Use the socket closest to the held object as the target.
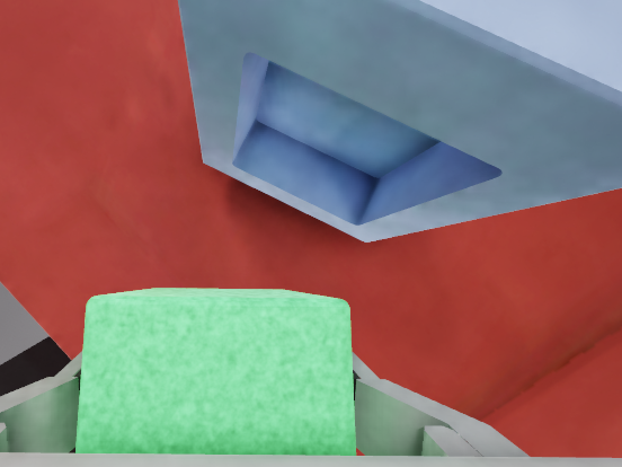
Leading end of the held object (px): (219, 291)
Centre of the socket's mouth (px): (319, 167)
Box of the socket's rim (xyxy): [231, 48, 508, 226]
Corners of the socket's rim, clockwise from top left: (244, 48), (508, 173), (356, 226), (231, 165)
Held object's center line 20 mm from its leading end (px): (218, 357)
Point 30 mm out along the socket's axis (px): (278, 253)
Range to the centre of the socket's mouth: 9.1 cm
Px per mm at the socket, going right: 3.3
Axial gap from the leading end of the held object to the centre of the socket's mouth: 48 mm
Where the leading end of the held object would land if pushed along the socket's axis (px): (284, 160)
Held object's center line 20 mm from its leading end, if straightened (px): (190, 349)
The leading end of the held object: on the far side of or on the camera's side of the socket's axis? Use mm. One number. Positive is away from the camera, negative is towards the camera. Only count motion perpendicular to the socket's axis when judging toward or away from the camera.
5
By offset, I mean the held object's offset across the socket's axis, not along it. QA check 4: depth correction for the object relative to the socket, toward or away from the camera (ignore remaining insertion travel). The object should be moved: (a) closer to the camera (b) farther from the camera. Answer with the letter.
a
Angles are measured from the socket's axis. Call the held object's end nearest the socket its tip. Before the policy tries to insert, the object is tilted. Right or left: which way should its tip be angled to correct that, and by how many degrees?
Right, 26 degrees
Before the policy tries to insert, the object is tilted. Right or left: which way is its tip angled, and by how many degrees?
Left, 26 degrees
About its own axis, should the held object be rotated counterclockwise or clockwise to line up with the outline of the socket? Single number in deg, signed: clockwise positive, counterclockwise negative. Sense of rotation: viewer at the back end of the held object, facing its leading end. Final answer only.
0
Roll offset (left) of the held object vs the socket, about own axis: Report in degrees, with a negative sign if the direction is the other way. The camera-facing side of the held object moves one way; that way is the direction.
0
